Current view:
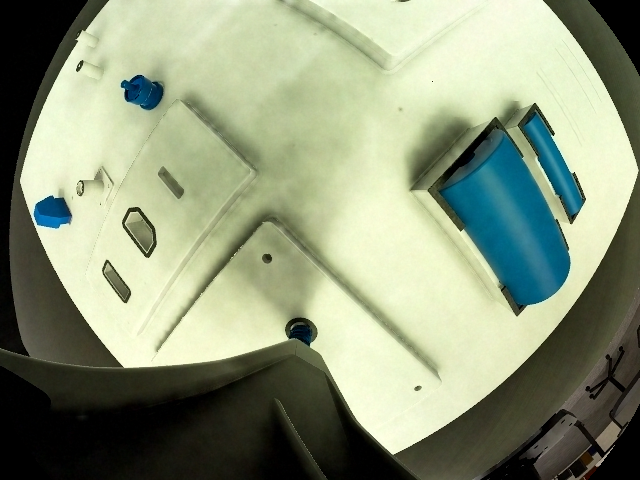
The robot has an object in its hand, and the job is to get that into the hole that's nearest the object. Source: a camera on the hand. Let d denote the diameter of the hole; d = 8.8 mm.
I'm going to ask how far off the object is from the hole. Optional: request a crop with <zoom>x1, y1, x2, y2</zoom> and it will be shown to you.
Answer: <zoom>260, 290, 360, 390</zoom>
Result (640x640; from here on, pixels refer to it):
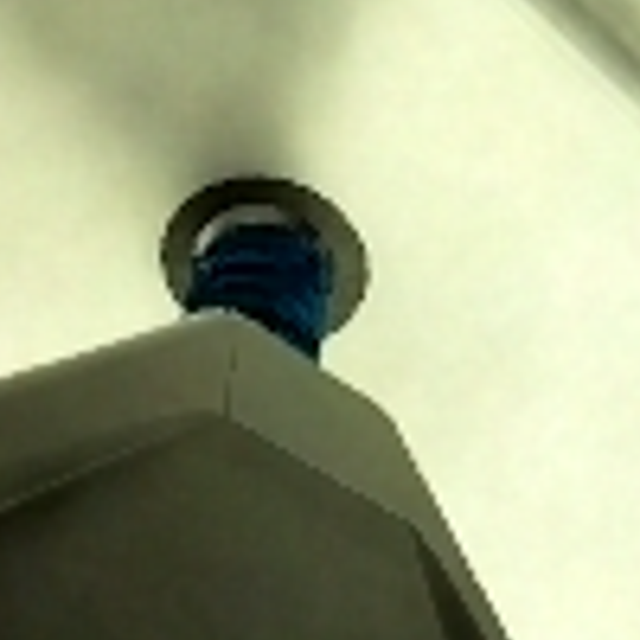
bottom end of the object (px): [262, 278]
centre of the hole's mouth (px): [263, 267]
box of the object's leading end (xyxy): [195, 220, 329, 334]
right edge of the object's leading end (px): [328, 294]
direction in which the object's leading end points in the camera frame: [0.04, -0.13, 0.99]
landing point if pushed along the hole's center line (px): [265, 267]
